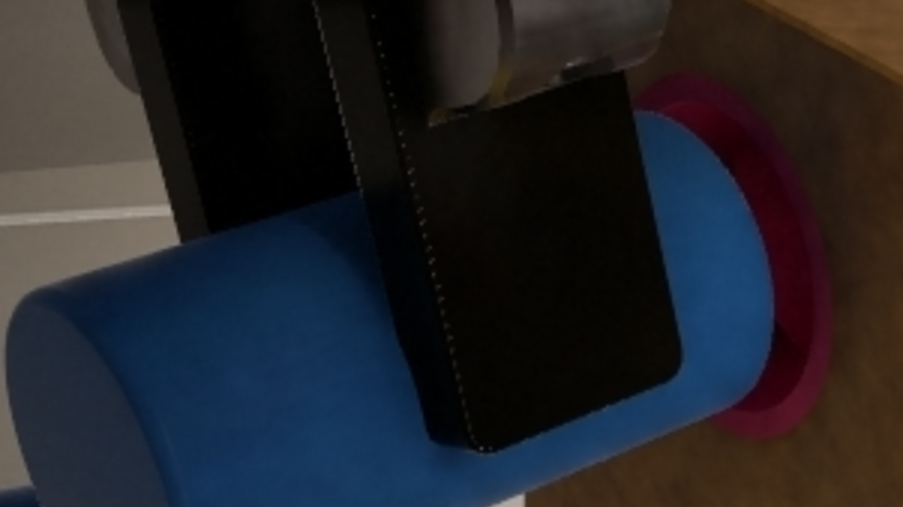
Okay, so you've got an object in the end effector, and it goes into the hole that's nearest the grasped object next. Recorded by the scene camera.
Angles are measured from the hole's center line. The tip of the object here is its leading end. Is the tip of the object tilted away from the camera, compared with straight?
Yes
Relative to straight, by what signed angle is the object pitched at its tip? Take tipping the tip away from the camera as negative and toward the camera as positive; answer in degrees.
-3°
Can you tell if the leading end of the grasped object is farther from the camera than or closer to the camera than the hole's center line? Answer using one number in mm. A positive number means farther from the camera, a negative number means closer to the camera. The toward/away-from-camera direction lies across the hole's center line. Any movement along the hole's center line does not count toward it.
-2
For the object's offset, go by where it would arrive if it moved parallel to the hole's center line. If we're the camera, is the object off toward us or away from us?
toward us
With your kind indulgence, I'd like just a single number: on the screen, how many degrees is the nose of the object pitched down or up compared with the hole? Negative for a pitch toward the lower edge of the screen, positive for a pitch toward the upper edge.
+3°
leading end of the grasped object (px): [676, 260]
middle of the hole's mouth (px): [716, 259]
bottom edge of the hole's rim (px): [760, 411]
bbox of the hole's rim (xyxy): [627, 101, 814, 411]
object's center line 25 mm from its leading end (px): [448, 342]
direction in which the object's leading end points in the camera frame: [0.72, -0.33, 0.62]
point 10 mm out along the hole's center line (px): [627, 284]
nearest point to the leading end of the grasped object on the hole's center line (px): [668, 272]
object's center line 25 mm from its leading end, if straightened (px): [436, 328]
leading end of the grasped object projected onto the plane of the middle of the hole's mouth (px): [724, 246]
